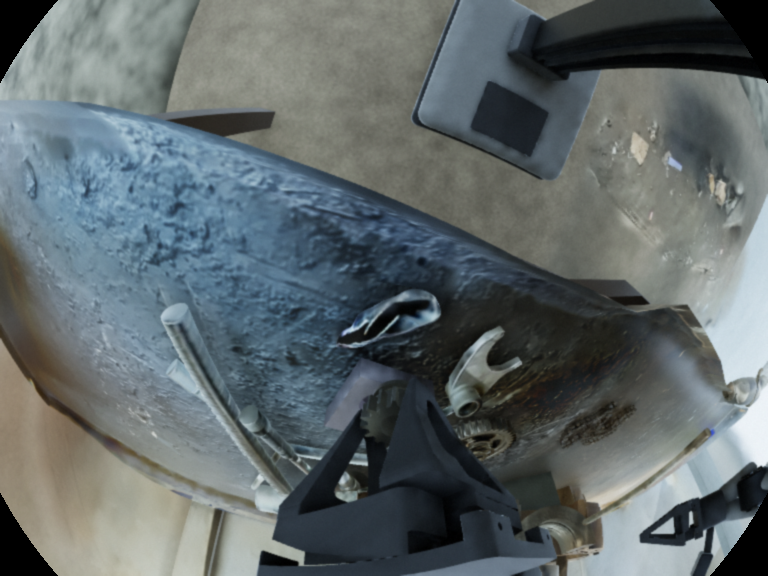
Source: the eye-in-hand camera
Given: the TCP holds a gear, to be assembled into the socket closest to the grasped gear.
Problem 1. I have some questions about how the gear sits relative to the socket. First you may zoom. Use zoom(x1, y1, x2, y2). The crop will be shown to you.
zoom(340, 280, 480, 420)
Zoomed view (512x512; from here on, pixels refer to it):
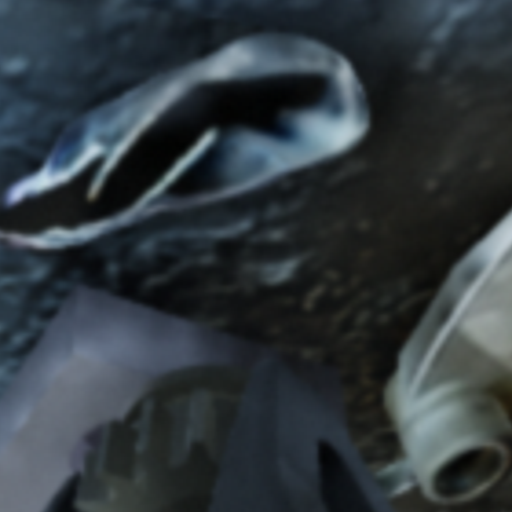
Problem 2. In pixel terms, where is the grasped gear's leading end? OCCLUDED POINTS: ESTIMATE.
[213, 436]
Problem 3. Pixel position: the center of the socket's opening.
[156, 465]
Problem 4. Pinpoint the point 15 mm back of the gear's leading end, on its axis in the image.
[209, 503]
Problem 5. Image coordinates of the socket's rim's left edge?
[69, 465]
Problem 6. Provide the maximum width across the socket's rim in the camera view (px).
173 px
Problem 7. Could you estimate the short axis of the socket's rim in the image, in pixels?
96 px
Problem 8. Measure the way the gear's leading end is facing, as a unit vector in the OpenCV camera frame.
[0.08, -0.37, 0.93]
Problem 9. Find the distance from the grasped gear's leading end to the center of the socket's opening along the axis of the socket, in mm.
10 mm
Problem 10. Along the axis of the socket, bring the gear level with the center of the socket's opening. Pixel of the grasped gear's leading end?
[211, 388]
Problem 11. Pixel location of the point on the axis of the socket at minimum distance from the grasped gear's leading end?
[156, 510]
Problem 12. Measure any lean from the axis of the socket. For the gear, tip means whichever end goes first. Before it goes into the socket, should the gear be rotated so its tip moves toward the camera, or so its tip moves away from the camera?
It should be rotated so its tip moves toward the camera.
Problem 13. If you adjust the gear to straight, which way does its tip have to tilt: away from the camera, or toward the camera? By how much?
Toward the camera, 11 degrees
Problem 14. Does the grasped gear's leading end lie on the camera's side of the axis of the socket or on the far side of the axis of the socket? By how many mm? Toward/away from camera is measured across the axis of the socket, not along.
Camera's side, 22 mm
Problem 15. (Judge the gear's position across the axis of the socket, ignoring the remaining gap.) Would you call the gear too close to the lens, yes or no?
Yes
